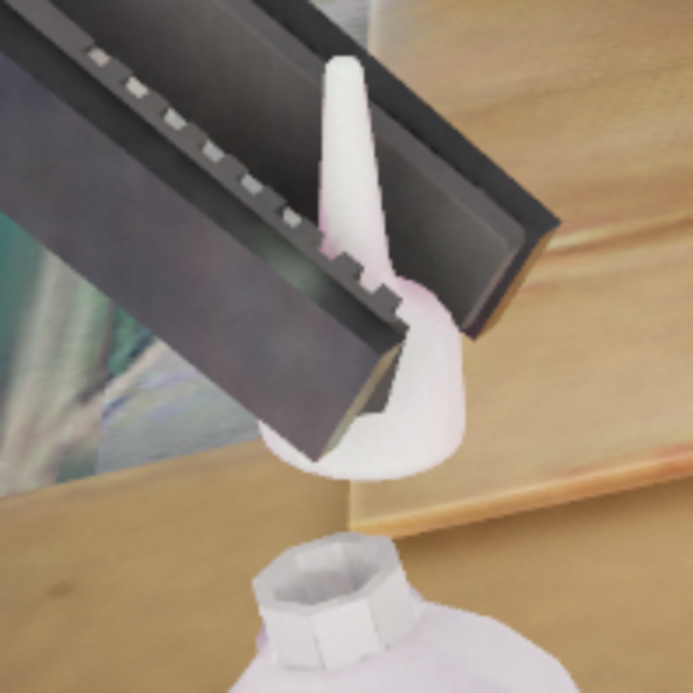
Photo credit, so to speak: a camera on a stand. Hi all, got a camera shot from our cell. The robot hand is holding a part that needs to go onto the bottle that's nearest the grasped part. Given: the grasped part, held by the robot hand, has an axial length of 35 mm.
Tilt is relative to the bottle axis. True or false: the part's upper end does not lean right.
false
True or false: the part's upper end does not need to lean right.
true
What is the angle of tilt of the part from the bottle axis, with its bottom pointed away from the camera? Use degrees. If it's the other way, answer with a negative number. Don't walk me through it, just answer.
9
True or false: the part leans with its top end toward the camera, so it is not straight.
True
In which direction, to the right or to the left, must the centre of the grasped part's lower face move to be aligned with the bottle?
Left
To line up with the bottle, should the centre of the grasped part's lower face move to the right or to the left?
Left
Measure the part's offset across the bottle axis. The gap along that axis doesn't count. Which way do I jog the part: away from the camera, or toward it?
toward
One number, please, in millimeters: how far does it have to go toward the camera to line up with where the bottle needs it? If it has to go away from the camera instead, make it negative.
+4.8 mm
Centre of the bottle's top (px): [326, 571]
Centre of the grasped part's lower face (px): [363, 433]
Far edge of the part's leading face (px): [349, 377]
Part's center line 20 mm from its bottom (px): [354, 224]
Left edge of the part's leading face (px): [261, 446]
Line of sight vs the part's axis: 55 degrees
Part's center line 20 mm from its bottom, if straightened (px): [302, 214]
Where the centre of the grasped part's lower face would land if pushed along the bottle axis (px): [389, 525]
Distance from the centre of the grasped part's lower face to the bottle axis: 7.6 mm
